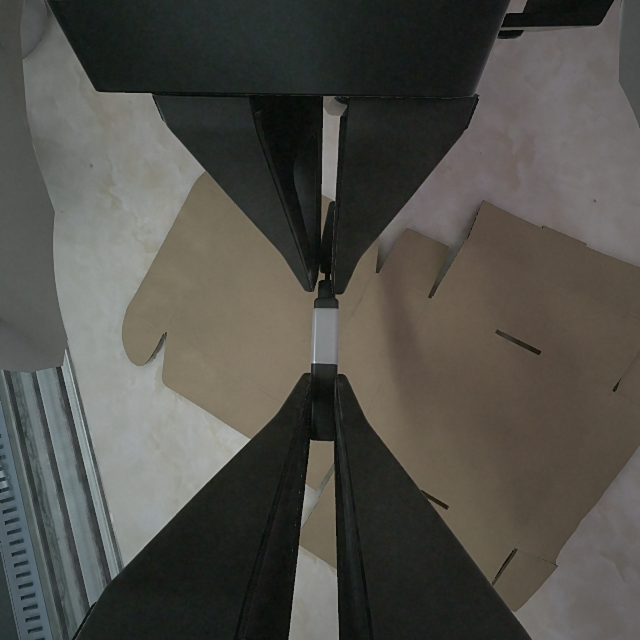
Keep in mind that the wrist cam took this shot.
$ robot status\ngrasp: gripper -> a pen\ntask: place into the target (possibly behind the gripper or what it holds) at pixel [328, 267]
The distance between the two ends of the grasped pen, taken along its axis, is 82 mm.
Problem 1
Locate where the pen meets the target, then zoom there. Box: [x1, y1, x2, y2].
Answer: [260, 230, 360, 330]
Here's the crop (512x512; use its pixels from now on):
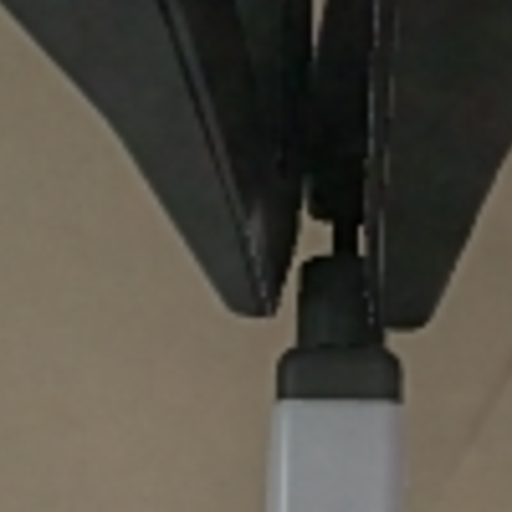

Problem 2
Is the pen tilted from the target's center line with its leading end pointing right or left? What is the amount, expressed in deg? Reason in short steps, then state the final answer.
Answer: Leading end at [346, 212]
30 mm back along its center line: [337, 487]
If it were straight, that would be at [295, 477]
The difference has a component of 43.4 px right
At about 10.11 px/mm, that's 43.4 / 10.11 = 4.3 mm
Its rear end leans asin(4.3 / 30) = 8° that way, so its leading end points left
Answer: 8° left

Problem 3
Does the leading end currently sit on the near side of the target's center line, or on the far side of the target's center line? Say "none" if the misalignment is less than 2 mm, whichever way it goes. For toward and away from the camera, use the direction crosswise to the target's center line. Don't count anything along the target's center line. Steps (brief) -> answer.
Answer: Leading end at [346, 212], target at [352, 194]
Gap along the axis ≈ 2.0 mm
Pushed straight in, it lands at [349, 195]
Its miss has a component of 2.1 px to the far side
Scale that way ≈ 5.03 px/mm
Offset = 2.1 / 5.03 = 0.4 mm
Answer: none

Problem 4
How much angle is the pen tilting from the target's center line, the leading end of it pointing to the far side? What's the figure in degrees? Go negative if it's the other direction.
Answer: -4
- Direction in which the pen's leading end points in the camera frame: [0.04, -0.97, 0.24]
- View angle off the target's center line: 59°
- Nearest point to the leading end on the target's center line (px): [349, 210]
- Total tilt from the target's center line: 9°
